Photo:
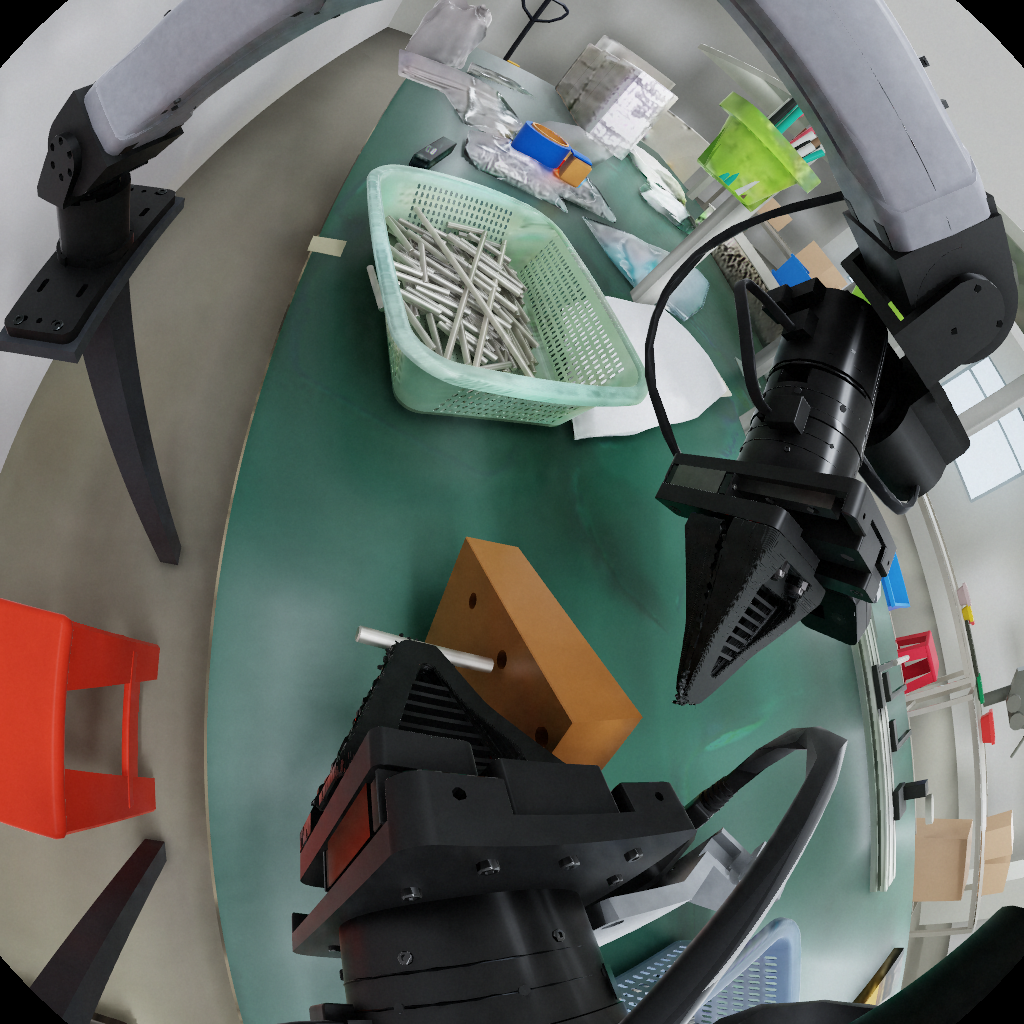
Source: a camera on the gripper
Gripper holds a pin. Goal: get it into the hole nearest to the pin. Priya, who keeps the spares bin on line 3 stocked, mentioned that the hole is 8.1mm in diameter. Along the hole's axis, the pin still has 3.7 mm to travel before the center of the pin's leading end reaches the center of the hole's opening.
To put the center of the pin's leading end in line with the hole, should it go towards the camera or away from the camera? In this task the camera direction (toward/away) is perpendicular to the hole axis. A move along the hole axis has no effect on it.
Towards

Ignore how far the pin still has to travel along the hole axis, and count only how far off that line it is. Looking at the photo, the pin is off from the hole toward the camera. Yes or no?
No

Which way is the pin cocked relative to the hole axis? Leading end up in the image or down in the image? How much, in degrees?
8° down

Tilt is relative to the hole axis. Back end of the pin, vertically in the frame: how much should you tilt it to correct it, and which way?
8°, down

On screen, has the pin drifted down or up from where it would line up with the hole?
Down

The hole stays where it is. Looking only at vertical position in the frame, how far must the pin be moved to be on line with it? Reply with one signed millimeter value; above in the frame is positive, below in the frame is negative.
+3 mm
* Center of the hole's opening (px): (501, 659)
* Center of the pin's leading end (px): (490, 665)
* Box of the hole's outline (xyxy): [496, 649, 506, 669]
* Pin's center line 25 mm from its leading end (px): (433, 653)
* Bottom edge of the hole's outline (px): (501, 669)
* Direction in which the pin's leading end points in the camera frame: [0.84, 0.33, 0.43]
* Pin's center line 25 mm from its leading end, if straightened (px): (432, 661)
